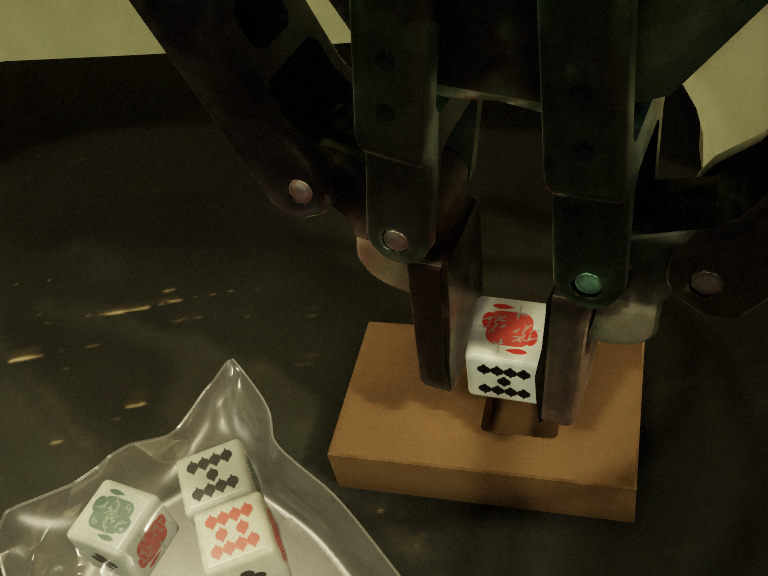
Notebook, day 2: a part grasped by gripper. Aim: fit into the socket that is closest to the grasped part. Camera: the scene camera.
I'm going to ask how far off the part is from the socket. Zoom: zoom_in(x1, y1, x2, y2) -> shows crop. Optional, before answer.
zoom_in(400, 280, 620, 500)
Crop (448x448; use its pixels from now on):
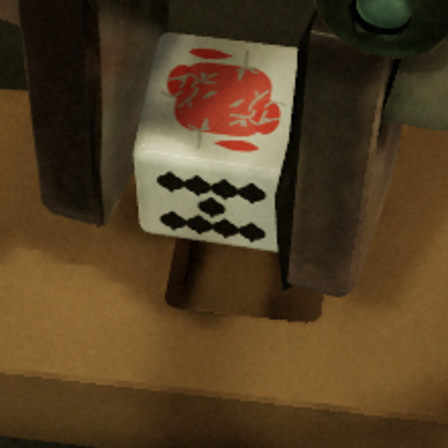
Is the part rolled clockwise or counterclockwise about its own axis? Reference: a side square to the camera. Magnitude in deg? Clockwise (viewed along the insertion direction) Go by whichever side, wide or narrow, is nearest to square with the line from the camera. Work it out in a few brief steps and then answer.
Across its leading end, its midline runs from (151, 173) to (299, 192)
Square to the camera, that would run from (150, 185) to (300, 180)
So it's rolled about 11° clockwise
Final answer: 11 deg clockwise
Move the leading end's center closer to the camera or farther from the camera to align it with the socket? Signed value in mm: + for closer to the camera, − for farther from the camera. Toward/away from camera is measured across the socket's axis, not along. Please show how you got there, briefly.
Leading end at (224, 182), socket at (250, 251)
Gap along the axis ≈ 15.0 mm
Pushed straight in, it lands at (233, 264)
Its miss has a component of 11.8 px closer to the camera
Scale that way ≈ 7.3 px/mm
Offset = 11.8 / 7.3 = 1.6 mm
Final answer: -1.6
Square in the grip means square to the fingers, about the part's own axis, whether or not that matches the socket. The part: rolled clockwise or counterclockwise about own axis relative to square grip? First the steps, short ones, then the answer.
Across its leading end, its midline runs from (151, 173) to (299, 192)
Square in the fingers, that would run from (154, 163) to (296, 203)
So it's rolled about 10° counterclockwise
Final answer: counterclockwise
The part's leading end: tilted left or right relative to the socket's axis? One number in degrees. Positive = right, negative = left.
-2
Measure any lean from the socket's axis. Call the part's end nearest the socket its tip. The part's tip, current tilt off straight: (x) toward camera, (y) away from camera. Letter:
y
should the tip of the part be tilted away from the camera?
no
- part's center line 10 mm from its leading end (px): (222, 130)
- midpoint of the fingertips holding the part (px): (219, 185)
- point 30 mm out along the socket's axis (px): (234, 78)
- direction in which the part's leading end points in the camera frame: [0.13, 0.61, 0.78]
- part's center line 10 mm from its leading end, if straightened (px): (218, 123)
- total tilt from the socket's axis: 6 deg
